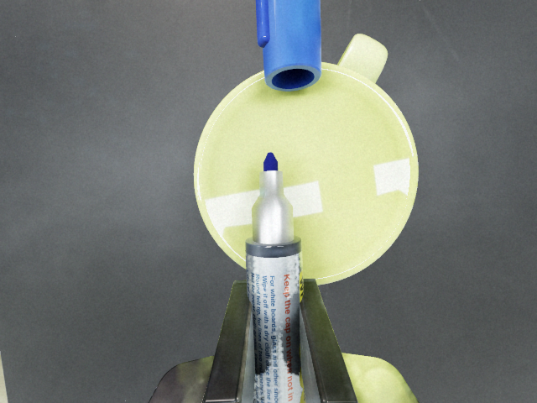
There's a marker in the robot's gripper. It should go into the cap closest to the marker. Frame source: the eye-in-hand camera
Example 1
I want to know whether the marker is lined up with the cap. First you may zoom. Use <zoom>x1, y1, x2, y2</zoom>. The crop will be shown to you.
<zoom>70, 20, 340, 290</zoom>
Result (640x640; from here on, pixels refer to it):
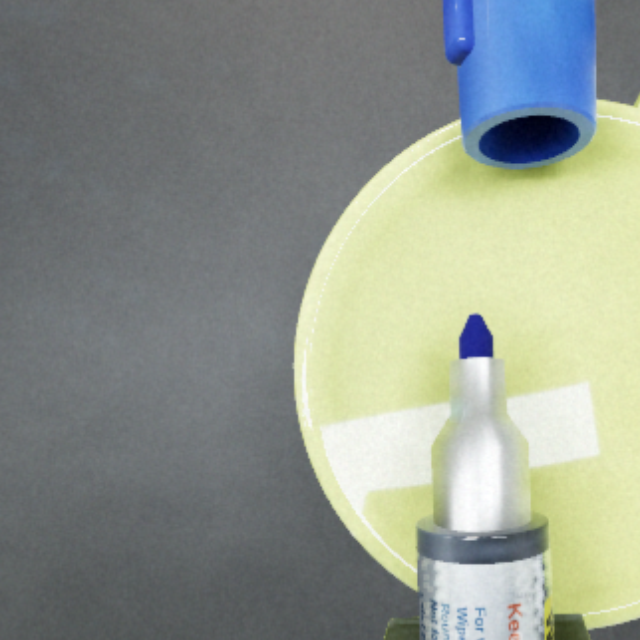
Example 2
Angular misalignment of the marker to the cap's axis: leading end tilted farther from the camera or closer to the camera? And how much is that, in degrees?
Farther, 3°
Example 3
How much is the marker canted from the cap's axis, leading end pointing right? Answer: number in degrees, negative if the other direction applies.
1
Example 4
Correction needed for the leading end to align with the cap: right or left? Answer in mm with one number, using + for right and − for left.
8.0
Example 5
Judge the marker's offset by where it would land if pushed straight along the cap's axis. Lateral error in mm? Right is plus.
-8.0 mm
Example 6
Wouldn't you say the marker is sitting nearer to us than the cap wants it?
Yes
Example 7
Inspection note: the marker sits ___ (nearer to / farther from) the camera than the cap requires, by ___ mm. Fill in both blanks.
Nearer to, 2.8 mm
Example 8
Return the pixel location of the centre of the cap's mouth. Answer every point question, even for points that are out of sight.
[528, 141]
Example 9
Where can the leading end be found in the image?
[475, 312]
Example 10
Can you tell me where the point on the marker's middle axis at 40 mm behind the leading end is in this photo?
[485, 612]
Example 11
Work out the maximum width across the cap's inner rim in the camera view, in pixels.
102 px
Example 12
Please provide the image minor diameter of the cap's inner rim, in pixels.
46 px
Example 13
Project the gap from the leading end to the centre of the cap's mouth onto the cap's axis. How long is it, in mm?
21.9 mm
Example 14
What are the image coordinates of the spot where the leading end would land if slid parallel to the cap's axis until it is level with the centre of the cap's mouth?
[466, 137]
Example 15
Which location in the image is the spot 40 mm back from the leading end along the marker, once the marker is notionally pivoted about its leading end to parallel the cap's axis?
[489, 605]
